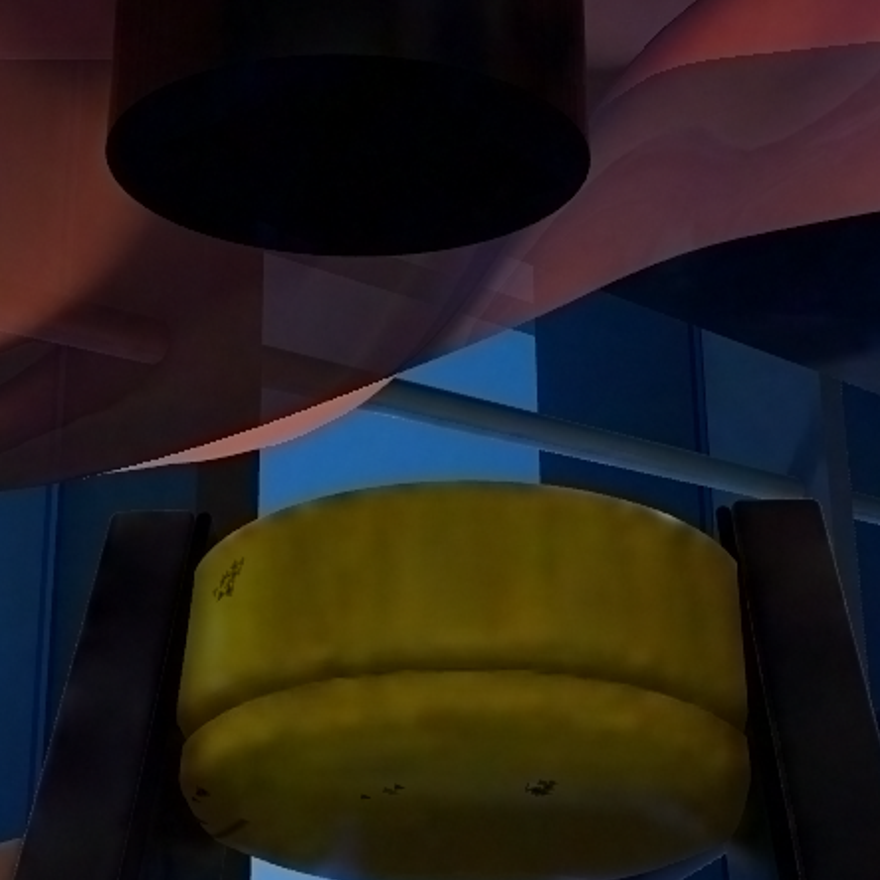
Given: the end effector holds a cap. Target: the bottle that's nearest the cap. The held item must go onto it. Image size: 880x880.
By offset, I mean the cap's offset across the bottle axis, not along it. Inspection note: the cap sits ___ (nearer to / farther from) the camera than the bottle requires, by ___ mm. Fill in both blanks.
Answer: Farther from, 17.9 mm
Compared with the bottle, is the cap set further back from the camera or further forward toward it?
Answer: Further back
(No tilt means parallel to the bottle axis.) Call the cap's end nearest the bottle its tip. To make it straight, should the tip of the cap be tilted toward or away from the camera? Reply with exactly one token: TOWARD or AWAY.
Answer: TOWARD
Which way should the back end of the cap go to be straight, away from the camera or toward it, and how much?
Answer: Away from the camera, 17 degrees.
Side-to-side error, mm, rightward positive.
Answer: 8.0 mm
